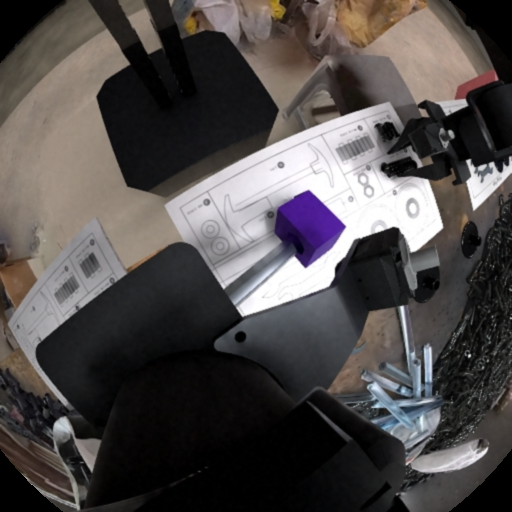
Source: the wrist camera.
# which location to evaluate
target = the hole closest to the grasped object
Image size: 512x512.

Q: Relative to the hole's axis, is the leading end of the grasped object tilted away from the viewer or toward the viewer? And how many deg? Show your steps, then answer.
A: If it were straight, the grasped object would be seen about 67° from end-on
It's seen about 53° from end-on
Its back end leans 67 - 53 = 14° toward the viewer, so its leading end points away from the viewer
Answer: Away, 14°

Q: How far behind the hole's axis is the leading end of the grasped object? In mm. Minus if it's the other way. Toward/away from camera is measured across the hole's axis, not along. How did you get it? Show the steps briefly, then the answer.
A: Leading end at (289, 248), hole at (295, 243)
Gap along the axis ≈ 4.6 mm
Pushed straight in, it lands at (293, 245)
Its miss has a component of 3.1 px away from the viewer
Scale that way ≈ 0.44 px/mm
Offset = 3.1 / 0.44 = 7.0 mm
Answer: 7.0

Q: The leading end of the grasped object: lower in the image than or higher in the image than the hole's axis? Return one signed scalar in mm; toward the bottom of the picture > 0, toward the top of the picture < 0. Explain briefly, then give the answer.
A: Leading end at (289, 248), hole at (295, 243)
Gap along the axis ≈ 4.6 mm
Pushed straight in, it lands at (293, 245)
Its miss has a component of 0.3 px toward the bottom of the picture
Scale that way ≈ 1.08 px/mm
Offset = 0.3 / 1.08 = 0.3 mm
Answer: 0.3

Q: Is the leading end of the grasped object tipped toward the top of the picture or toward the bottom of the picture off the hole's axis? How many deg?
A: Up, 5°
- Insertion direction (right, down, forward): [0.81, -0.53, 0.25]
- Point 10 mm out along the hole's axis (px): (287, 249)
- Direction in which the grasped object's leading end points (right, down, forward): [0.69, -0.54, 0.49]
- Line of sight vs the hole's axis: 65°
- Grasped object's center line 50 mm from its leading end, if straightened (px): (245, 278)
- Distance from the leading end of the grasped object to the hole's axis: 7.0 mm
